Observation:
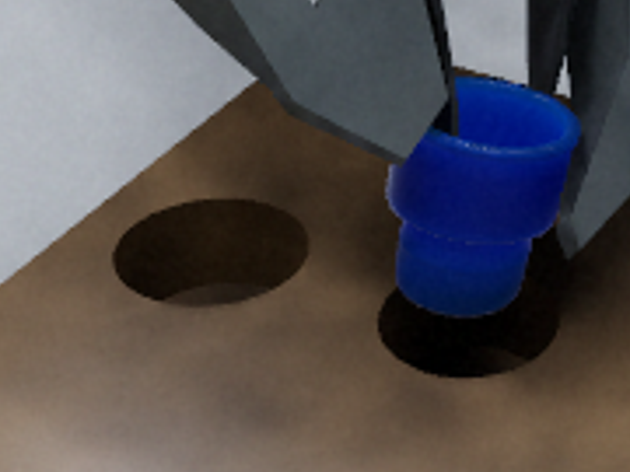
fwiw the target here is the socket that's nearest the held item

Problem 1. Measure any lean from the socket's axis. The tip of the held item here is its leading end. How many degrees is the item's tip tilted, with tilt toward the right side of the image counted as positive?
-7.0°
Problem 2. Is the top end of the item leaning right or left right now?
Right
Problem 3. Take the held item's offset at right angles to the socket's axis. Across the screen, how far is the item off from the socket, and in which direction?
1.5 mm to the left
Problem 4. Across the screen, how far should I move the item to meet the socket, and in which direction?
1.5 mm to the right
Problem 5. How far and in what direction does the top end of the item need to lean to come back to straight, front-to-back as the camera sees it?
9.0° toward the camera
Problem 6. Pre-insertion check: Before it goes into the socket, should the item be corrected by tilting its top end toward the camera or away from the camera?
Its top end should be tilted 9.0° toward the camera.
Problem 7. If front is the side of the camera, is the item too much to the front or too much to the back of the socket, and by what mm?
Too much to the front, 1.0 mm.
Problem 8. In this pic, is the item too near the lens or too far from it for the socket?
Too near
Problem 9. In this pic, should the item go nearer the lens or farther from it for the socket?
Farther
